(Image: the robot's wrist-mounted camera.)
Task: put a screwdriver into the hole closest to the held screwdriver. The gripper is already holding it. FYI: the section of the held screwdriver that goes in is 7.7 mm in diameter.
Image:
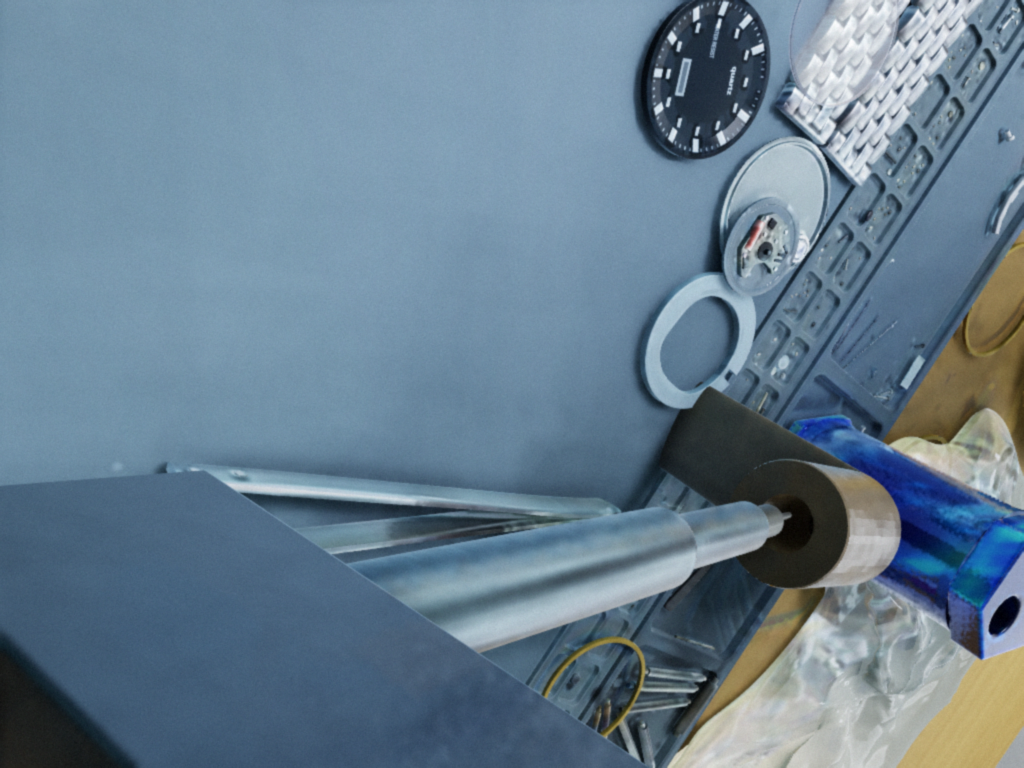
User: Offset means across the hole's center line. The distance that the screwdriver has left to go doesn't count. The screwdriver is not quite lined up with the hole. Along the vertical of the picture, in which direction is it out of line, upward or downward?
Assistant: Upward
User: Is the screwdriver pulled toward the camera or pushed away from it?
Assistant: pulled
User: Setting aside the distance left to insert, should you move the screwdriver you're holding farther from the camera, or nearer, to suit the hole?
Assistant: Farther
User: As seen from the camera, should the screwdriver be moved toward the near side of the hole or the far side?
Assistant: far
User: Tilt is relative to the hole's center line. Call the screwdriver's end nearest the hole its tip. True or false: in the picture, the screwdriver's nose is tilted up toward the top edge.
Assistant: True
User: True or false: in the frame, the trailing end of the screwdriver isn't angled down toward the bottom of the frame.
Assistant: False
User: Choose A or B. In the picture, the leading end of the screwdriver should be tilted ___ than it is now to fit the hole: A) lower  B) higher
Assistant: A
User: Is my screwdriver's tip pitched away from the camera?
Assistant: Yes.
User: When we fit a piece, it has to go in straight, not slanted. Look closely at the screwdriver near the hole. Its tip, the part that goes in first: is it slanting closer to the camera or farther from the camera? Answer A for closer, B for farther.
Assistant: B
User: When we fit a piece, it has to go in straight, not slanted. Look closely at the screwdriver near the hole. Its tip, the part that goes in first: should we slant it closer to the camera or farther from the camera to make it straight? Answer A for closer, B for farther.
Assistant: A
